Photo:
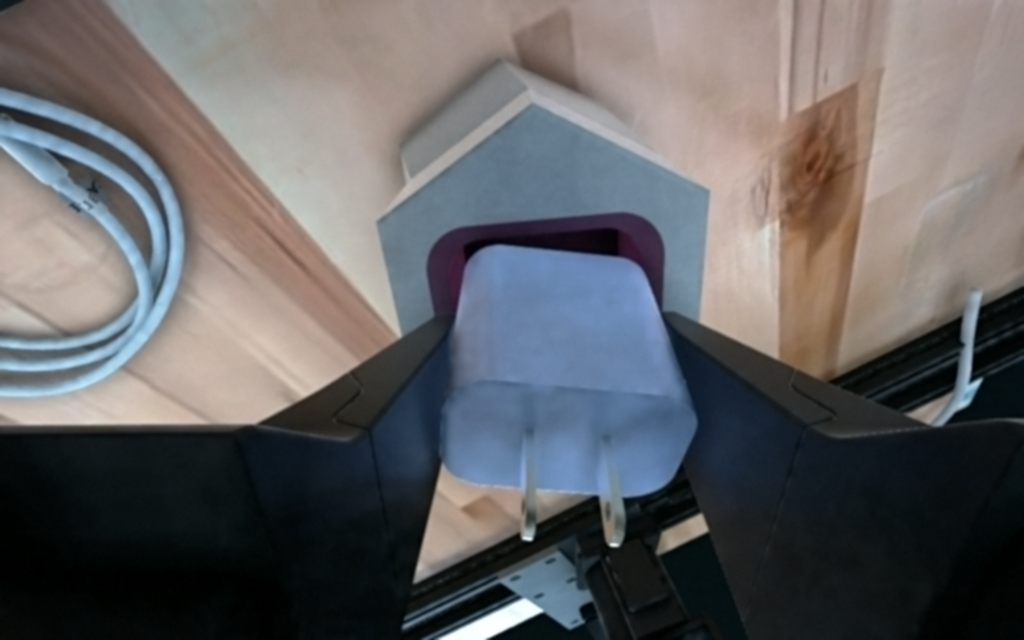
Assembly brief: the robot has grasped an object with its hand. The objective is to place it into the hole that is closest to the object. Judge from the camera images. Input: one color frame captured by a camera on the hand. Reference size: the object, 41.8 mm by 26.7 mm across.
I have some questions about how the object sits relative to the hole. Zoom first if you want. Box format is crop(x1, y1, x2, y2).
crop(260, 120, 700, 560)
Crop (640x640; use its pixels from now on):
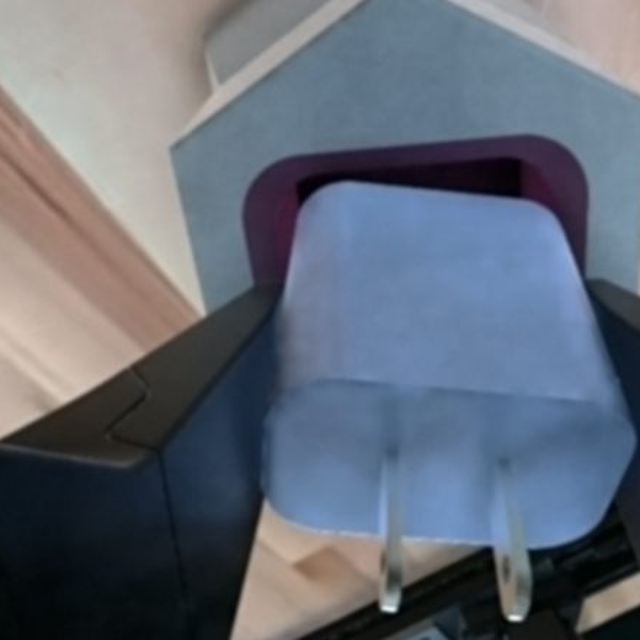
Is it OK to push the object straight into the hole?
Not yet. Tilt the object's tail end 9° toward the viewer, pivoting on its leading end. Roll it 12° anticlockwise, as seen from its tail end. Then guide it straight in.
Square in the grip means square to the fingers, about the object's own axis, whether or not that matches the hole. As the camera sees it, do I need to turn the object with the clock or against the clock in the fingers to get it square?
against
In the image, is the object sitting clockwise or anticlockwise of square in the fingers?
clockwise
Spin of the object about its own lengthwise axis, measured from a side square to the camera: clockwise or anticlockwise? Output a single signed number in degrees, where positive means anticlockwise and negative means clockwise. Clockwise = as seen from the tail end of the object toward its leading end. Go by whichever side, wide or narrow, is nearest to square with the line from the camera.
-13
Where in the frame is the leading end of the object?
(424, 262)
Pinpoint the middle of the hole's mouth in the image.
(416, 254)
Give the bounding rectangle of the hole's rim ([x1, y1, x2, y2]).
[274, 157, 556, 340]
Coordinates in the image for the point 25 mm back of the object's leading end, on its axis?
(434, 367)
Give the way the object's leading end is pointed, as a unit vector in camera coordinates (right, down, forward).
[0.01, -0.60, 0.80]
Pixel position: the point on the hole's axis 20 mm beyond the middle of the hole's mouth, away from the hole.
(424, 313)
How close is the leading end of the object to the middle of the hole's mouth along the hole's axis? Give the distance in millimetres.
3.7 mm
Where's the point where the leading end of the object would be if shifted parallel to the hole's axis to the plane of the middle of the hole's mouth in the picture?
(423, 253)
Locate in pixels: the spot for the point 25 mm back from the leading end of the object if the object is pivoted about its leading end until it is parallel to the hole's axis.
(436, 344)
